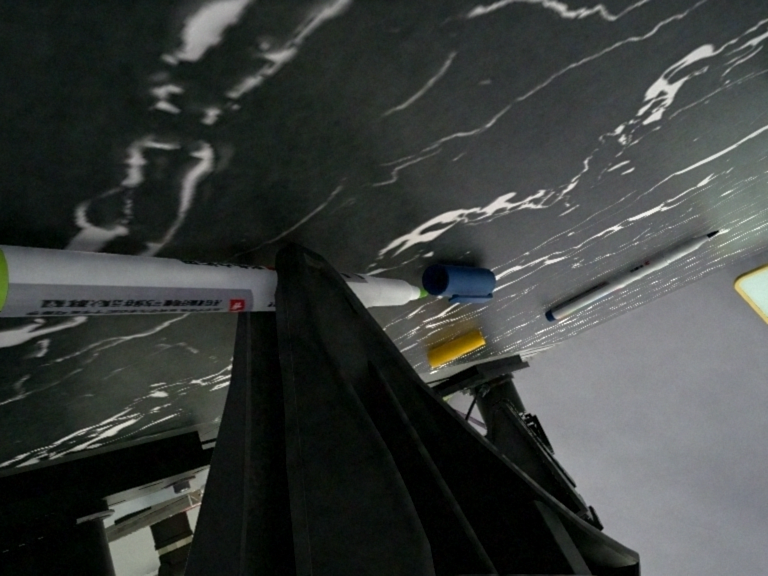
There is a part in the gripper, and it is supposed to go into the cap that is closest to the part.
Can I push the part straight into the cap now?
Not yet. Shift the part 4.6 mm up in the image and 2.0 mm closer to the camera. Then push it straight in.
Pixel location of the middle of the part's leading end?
[426, 293]
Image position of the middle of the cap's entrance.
[435, 279]
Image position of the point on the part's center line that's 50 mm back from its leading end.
[334, 290]
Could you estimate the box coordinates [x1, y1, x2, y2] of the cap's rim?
[423, 266, 447, 293]
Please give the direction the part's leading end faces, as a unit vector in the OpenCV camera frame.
[0.55, 0.02, 0.83]
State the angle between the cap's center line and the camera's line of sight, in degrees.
28°
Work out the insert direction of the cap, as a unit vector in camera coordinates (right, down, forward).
[0.56, 0.02, 0.83]
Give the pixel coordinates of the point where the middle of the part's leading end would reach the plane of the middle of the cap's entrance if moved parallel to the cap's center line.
[429, 293]
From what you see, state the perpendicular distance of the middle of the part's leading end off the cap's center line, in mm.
5.1 mm
